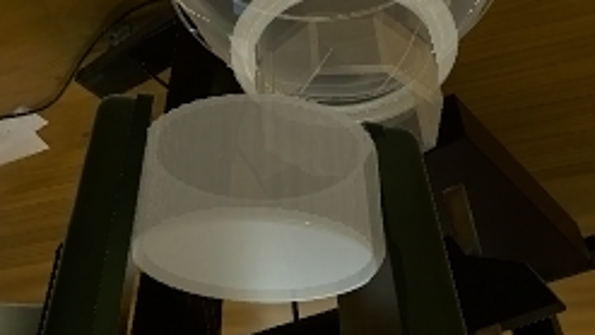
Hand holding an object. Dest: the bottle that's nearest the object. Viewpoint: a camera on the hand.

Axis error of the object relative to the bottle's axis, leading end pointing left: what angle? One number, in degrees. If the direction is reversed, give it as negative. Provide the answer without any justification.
0
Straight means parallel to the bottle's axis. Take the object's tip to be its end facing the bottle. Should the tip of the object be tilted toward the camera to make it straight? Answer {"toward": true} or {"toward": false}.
{"toward": false}
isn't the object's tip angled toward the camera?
yes
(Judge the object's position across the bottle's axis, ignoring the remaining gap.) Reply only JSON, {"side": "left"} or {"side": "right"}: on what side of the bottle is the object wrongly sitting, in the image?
{"side": "left"}
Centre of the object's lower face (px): (256, 156)
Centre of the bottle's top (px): (350, 126)
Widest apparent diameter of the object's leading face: 236 px
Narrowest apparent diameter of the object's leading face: 112 px
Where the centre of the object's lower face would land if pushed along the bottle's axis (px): (257, 126)
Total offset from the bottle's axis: 12 mm
